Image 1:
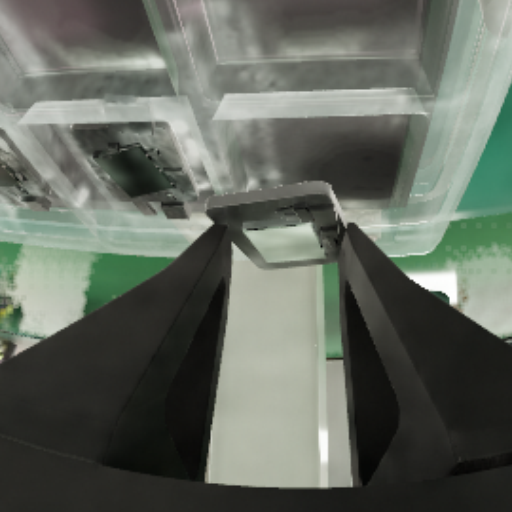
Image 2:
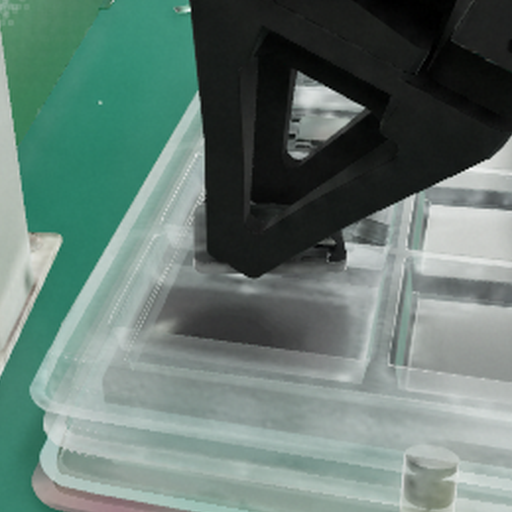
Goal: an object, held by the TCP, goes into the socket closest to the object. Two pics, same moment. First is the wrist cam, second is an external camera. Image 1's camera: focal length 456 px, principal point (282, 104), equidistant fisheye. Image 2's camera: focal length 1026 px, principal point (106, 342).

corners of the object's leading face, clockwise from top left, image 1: (201, 196), (327, 178), (360, 249), (261, 260)
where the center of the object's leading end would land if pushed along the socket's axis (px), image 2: (266, 273)

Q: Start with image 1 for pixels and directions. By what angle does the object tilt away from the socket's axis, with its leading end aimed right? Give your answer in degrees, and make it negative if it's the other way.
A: 0
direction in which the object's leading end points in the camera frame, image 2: [0.05, 0.79, 0.61]
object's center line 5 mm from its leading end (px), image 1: (288, 245)

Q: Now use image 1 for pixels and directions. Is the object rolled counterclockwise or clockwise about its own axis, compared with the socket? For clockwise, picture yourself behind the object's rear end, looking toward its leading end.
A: counterclockwise
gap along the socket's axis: 9.5 mm

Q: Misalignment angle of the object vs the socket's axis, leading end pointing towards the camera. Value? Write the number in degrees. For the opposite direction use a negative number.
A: -1

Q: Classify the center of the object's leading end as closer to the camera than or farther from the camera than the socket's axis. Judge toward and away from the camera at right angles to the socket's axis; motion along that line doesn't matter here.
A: closer

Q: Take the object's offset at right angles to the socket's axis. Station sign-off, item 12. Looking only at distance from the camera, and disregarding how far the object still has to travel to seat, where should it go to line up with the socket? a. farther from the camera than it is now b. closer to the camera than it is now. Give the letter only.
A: a
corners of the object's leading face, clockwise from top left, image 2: (193, 214), (335, 213), (347, 273), (193, 274)
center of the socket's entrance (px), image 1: (323, 195)
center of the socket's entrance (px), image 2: (253, 290)
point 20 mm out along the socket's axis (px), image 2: (255, 224)
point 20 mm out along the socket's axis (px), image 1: (325, 267)
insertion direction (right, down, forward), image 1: [0.02, -0.75, 0.66]
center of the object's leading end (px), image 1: (288, 226)
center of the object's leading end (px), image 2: (267, 242)
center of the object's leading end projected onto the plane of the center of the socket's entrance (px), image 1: (289, 193)

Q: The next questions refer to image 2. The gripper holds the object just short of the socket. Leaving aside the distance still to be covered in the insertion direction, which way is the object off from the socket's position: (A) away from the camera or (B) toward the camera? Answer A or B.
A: A

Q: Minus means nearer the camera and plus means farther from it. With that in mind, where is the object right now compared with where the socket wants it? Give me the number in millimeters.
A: +8.4 mm
